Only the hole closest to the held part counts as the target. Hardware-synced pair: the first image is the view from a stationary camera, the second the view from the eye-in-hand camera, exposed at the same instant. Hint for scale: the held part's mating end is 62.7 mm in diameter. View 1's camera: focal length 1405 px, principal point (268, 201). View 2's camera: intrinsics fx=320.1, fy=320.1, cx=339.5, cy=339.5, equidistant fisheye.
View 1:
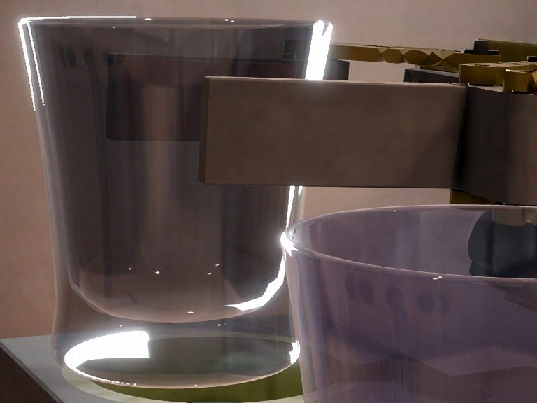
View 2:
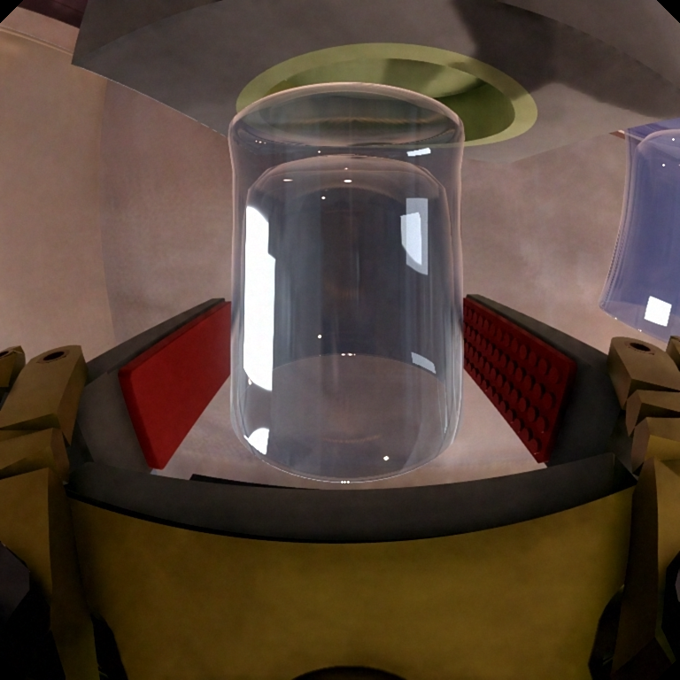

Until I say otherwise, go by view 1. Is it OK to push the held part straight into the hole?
No. Shift the held part 9.4 mm to the right and 7.7 mm toward the viewer. Then guide it straight in.

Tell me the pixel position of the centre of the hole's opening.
(214, 366)

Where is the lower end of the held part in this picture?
(176, 356)

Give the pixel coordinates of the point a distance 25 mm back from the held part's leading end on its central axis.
(176, 258)

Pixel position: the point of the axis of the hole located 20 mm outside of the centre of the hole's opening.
(215, 287)

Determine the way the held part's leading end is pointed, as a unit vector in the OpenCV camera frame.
[-0.01, 0.99, 0.15]

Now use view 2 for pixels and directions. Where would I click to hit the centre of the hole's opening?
(386, 116)

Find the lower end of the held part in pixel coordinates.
(346, 124)

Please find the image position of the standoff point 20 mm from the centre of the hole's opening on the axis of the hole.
(386, 188)

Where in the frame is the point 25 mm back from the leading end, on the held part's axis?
(346, 210)

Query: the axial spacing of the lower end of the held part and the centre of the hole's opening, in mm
0.7

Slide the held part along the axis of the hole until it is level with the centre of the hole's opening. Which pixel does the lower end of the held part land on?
(346, 122)

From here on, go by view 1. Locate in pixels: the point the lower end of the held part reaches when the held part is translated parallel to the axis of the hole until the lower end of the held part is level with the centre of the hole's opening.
(176, 359)
